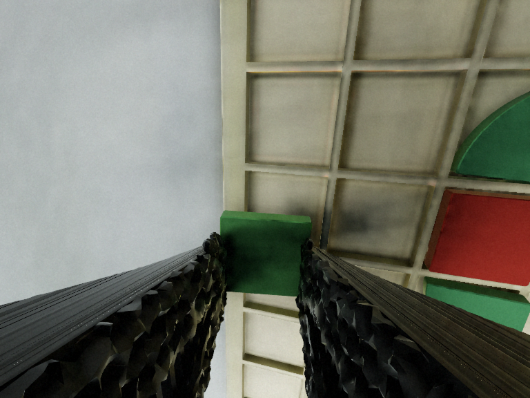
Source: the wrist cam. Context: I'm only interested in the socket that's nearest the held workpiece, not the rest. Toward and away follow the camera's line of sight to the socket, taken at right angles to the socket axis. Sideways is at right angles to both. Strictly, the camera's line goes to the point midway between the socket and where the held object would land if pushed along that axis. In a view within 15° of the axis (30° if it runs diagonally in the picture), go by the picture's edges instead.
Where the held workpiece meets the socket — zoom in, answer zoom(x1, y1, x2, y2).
zoom(170, 140, 370, 340)
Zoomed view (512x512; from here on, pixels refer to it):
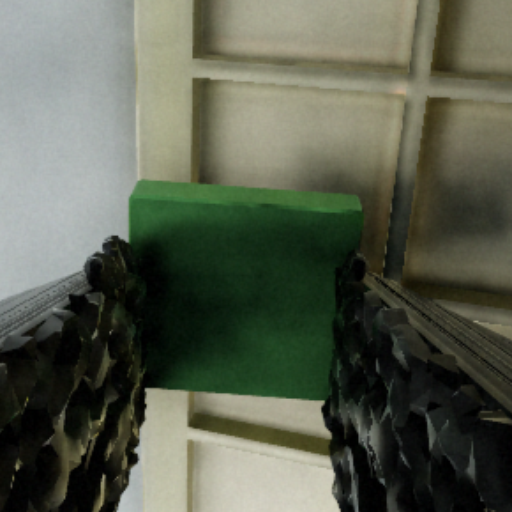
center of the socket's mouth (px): [288, 185]
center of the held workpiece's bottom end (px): [240, 283]
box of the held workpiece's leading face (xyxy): [135, 177, 359, 377]
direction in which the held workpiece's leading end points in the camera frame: [0.03, -0.34, 0.94]
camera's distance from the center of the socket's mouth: 8.4 cm
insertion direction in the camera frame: [0.24, -0.31, 0.92]
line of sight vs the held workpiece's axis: 32°
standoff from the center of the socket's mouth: 11 mm
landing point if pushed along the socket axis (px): [260, 242]
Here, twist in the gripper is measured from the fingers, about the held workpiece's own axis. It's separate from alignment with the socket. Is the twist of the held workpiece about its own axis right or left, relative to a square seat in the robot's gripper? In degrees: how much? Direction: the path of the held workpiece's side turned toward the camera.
right, 2°
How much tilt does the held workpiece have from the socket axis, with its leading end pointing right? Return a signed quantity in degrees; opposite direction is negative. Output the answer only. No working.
-11
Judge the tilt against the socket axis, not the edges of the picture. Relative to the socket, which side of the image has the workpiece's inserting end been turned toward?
Left
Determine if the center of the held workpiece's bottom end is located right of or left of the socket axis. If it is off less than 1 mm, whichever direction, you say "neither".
neither
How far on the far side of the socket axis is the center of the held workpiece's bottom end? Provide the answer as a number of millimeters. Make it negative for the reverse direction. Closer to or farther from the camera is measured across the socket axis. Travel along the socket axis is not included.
10
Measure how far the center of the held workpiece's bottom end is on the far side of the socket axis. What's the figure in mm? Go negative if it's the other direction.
10
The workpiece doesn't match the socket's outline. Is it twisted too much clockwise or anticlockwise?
clockwise
